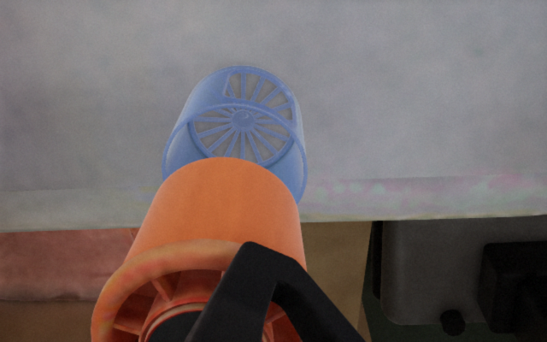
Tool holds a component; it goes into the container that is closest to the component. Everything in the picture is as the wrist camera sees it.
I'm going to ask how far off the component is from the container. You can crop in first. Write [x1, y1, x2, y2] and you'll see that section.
[100, 70, 360, 330]
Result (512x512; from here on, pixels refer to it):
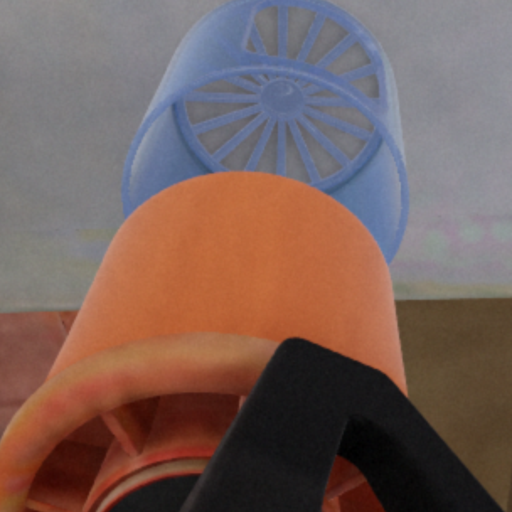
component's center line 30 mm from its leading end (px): [230, 413]
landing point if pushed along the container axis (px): [261, 211]
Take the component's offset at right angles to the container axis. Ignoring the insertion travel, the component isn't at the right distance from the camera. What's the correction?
Bring it closer to the camera.
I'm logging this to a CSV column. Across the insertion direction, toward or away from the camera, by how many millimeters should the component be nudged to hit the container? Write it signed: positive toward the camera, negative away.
2.1
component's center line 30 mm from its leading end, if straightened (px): [228, 411]
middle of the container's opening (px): [265, 202]
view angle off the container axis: 28°
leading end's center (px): [246, 300]
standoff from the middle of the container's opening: 32.4 mm
